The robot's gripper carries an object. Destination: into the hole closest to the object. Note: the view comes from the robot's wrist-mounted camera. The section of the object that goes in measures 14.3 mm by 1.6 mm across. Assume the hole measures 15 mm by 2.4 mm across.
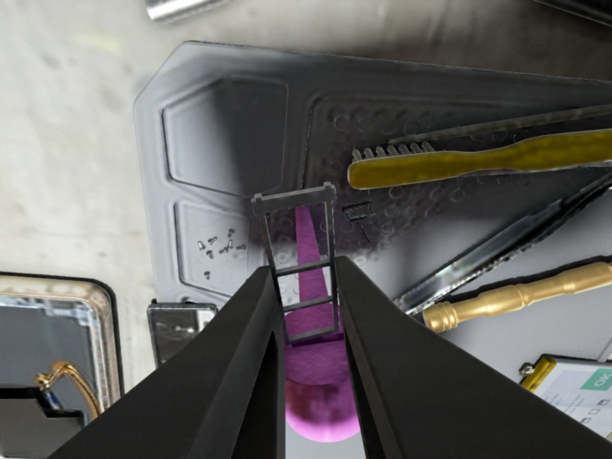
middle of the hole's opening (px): (319, 339)
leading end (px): (312, 338)
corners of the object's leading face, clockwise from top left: (284, 341), (339, 330), (340, 335), (285, 346)
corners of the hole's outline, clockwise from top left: (290, 340), (348, 331), (350, 339), (290, 347)
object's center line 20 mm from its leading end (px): (303, 277)
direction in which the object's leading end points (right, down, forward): [0.11, 0.83, 0.55]
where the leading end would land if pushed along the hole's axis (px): (312, 341)

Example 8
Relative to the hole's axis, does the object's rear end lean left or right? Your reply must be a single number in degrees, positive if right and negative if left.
0.9

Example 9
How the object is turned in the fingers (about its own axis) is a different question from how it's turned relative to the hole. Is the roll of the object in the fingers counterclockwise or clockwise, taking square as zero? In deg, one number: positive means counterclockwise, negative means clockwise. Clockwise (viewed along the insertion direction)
7.3

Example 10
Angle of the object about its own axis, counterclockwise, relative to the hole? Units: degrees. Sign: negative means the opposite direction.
5.1

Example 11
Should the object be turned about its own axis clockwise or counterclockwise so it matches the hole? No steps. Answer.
clockwise

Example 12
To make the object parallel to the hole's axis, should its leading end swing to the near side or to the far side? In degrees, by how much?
0.5° to the far side
